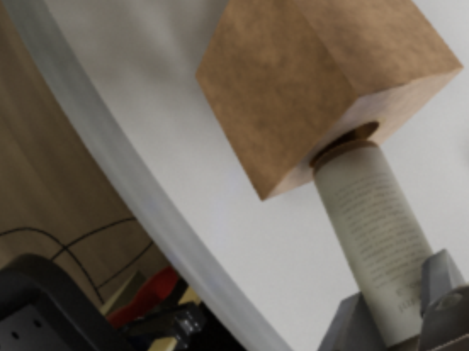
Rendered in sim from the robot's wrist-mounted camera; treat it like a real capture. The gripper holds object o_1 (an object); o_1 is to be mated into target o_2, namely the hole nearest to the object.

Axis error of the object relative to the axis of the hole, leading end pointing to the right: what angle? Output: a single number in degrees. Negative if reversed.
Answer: +6

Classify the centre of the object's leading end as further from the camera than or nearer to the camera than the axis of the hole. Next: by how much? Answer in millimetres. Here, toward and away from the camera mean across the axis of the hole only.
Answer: Hard to tell from this view: probably between 4 mm nearer and 7 mm further. A closer look or another angle would help.

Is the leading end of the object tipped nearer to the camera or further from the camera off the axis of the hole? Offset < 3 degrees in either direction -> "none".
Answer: Further

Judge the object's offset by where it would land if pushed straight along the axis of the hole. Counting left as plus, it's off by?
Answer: 2 mm

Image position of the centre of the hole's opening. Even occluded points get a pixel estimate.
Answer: (344,145)

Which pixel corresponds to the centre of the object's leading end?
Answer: (344,159)

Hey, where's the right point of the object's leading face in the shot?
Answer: (377,142)

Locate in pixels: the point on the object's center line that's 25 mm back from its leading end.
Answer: (376,227)

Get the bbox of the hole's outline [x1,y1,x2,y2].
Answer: [308, 121, 379, 167]

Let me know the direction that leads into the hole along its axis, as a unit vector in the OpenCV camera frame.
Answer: [-0.50, -0.81, 0.30]

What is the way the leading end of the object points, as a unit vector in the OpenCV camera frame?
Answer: [-0.35, -0.78, 0.51]

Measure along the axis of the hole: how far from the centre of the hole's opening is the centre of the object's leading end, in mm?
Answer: 4 mm

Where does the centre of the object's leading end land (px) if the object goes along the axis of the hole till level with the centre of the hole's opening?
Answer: (338,148)

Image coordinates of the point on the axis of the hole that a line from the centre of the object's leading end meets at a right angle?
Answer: (351,155)

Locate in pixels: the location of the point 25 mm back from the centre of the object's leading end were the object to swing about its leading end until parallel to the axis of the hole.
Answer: (386,225)
